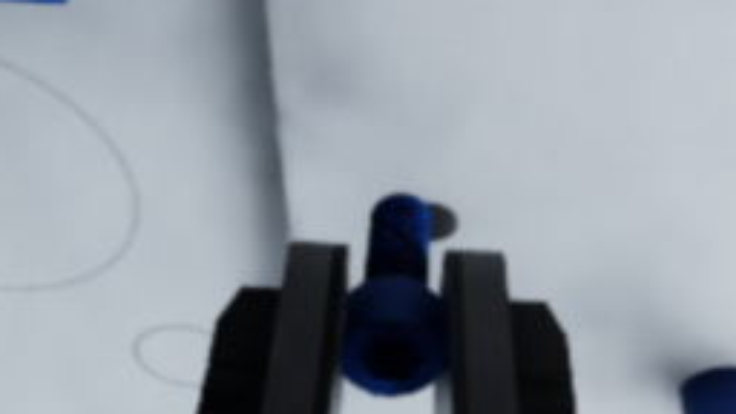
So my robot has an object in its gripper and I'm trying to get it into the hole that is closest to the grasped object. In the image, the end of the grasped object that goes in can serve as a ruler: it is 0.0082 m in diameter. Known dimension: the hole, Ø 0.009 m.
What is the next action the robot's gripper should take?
Tilt the object's tail end 11 degrees further from the camera, pivoting on its leading end. Shift the object 4.2 mm to the right and 15.0 mm further from the camera. Then guide it straight in.
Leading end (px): (400, 216)
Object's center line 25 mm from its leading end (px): (391, 342)
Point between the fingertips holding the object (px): (391, 340)
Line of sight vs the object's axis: 37 degrees
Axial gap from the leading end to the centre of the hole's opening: 12.8 mm
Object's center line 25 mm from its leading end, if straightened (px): (387, 367)
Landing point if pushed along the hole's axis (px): (406, 152)
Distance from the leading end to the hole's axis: 15.6 mm
